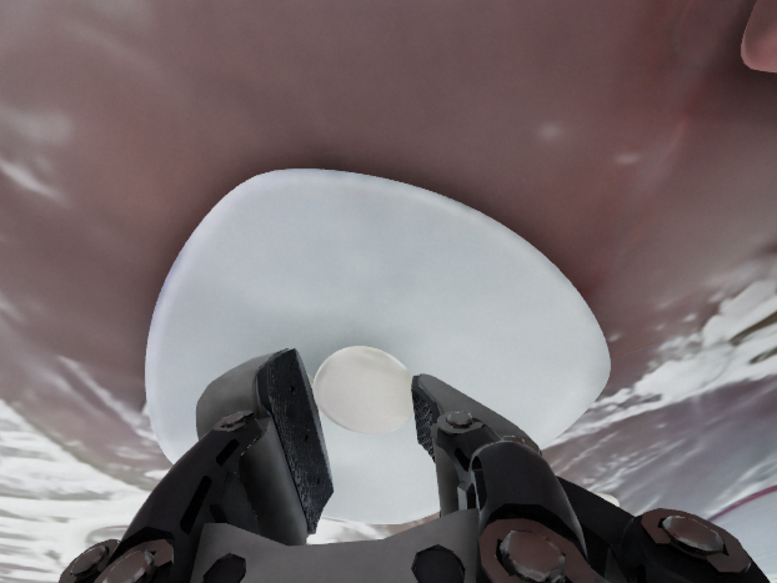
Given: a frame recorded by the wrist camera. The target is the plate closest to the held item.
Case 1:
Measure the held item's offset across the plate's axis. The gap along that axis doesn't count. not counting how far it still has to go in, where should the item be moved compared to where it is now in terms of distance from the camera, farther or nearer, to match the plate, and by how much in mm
farther, 28 mm
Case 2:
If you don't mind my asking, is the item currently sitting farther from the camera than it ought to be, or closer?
closer
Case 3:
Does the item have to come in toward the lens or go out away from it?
out
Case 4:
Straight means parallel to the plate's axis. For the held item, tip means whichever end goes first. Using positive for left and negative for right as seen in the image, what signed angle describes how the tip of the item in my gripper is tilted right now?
-5°
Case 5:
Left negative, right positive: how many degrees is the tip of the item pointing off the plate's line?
5°
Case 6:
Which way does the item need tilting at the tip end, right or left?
Left
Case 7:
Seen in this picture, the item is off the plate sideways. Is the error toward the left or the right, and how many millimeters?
Toward the right, 4 mm
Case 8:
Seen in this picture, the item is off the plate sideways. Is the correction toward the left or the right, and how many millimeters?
Toward the left, 4 mm
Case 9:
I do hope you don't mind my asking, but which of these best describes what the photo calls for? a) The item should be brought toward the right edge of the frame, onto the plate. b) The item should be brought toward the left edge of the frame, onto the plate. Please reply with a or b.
b
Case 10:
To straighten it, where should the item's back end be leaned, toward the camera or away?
It should be leaned away from the camera.
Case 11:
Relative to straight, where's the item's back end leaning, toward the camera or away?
It's leaning toward the camera.
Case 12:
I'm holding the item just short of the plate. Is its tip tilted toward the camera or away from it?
Away from the camera.
